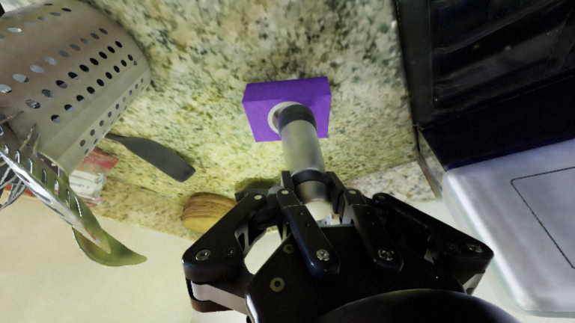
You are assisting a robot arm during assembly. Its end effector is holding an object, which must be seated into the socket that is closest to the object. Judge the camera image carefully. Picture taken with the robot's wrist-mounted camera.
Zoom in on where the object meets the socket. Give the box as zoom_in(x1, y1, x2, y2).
zoom_in(140, 40, 420, 320)
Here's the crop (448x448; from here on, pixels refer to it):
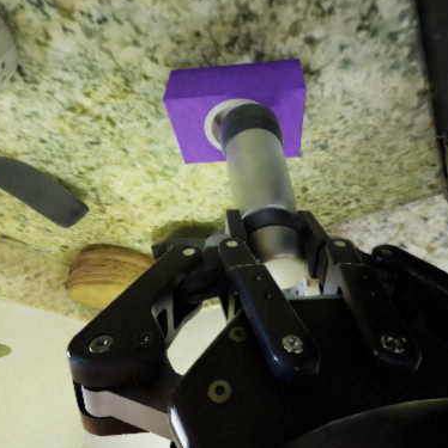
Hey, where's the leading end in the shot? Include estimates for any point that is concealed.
(249, 131)
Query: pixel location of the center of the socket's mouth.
(239, 129)
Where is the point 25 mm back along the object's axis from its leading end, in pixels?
(252, 147)
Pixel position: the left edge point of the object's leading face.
(219, 133)
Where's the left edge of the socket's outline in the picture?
(211, 129)
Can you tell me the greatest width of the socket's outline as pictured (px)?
57
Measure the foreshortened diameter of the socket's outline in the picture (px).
45
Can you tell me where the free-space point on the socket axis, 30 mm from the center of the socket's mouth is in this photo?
(239, 151)
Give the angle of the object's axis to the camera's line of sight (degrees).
30
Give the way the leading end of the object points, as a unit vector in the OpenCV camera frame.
[-0.06, -0.66, 0.75]
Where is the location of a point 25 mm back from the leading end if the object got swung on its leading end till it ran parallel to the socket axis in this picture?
(250, 152)
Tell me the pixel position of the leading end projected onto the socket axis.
(239, 150)
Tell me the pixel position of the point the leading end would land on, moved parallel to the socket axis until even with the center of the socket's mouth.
(249, 110)
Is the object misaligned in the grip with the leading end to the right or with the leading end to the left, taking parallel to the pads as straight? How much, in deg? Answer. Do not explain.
1 degree left
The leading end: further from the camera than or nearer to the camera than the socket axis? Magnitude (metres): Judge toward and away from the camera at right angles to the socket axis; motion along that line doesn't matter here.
0.0224 m nearer
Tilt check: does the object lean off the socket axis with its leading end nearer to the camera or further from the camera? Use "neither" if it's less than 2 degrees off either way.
further
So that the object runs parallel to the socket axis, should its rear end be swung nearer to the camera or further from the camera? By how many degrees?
11 degrees further
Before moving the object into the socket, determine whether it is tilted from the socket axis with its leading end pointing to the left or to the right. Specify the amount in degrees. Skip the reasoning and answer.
5 degrees left
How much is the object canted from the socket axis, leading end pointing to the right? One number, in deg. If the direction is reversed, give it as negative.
-5
